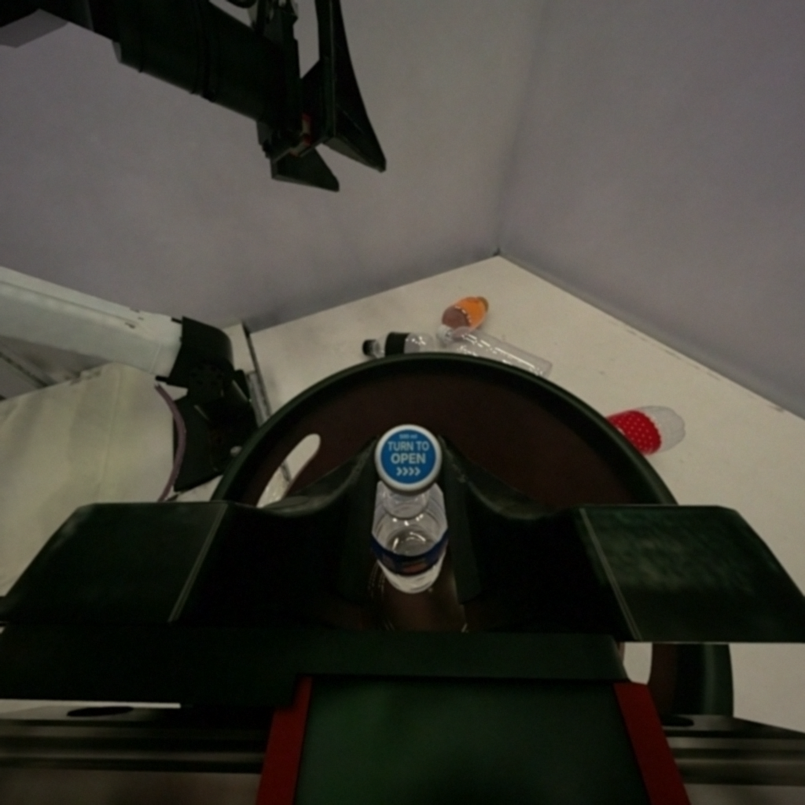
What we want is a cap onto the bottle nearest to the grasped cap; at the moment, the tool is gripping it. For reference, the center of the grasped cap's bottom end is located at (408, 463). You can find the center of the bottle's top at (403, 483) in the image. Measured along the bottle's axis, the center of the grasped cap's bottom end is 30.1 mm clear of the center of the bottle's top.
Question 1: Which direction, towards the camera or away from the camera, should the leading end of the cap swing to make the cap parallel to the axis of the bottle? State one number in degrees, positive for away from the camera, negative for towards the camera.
-14

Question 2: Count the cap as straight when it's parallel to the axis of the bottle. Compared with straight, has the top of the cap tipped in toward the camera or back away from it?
It has tipped 14 degrees in toward the camera.

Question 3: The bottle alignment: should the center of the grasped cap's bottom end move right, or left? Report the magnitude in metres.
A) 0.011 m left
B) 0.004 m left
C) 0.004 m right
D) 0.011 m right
B

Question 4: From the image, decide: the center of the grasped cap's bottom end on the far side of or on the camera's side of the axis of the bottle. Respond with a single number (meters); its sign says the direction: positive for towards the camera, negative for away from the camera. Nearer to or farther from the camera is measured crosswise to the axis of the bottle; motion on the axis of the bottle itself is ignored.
0.004

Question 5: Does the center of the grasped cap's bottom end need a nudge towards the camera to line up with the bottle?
No

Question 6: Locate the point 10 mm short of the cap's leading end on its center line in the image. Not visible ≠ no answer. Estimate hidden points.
(408, 458)

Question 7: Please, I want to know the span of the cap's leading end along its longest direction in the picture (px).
63 px

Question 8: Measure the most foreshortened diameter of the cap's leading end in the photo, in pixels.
63 px

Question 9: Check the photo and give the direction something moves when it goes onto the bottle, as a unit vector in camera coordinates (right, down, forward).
[0.05, 0.65, 0.76]

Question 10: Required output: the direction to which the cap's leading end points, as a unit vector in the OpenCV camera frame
[0.05, 0.44, 0.90]

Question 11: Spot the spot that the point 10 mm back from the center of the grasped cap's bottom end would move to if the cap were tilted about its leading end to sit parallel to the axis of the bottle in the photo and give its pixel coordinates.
(408, 453)

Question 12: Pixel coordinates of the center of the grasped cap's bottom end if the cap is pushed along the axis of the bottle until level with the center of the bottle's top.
(410, 489)

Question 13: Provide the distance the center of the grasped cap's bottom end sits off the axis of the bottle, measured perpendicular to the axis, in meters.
0.006 m
